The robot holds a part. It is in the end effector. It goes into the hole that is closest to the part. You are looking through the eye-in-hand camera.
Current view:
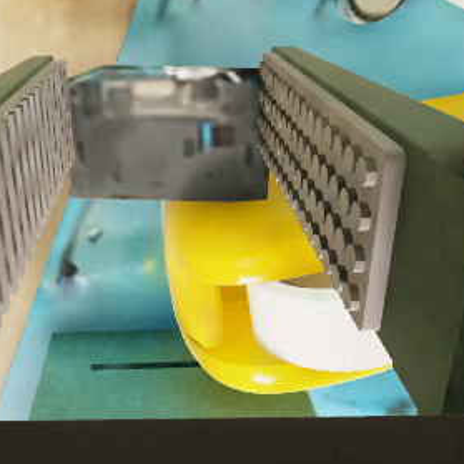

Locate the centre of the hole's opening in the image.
[170, 365]
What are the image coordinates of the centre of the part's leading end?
[166, 199]
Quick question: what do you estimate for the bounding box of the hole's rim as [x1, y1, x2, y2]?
[89, 359, 252, 370]
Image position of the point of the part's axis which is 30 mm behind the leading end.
[161, 80]
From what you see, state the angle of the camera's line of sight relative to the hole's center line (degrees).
51.3°
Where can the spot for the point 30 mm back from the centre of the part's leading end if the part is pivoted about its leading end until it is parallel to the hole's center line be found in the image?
[162, 74]
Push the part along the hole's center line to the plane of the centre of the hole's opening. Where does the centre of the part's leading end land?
[172, 392]
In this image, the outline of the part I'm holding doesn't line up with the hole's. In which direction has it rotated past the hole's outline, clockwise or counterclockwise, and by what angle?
Clockwise, 7.1°.
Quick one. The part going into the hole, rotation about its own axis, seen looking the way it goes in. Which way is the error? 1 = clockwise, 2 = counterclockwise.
1
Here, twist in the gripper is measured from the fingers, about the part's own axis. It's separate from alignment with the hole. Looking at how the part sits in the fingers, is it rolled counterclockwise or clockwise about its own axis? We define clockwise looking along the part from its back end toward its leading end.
clockwise
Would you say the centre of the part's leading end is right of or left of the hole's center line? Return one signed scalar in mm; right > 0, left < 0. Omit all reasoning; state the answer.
0.1
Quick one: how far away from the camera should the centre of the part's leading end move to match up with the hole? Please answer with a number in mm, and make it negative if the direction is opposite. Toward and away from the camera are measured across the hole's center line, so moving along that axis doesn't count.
11.9
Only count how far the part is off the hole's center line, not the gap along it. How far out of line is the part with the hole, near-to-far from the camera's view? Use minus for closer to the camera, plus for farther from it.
-11.9 mm
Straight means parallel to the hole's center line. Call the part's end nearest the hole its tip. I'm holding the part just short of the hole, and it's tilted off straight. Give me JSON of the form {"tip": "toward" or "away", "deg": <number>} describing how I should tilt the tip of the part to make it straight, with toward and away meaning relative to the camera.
{"tip": "toward", "deg": 9.3}
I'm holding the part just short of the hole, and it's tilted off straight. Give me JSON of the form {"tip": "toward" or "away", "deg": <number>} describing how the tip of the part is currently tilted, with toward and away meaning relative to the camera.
{"tip": "away", "deg": 9.3}
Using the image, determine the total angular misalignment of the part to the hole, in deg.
9.3°
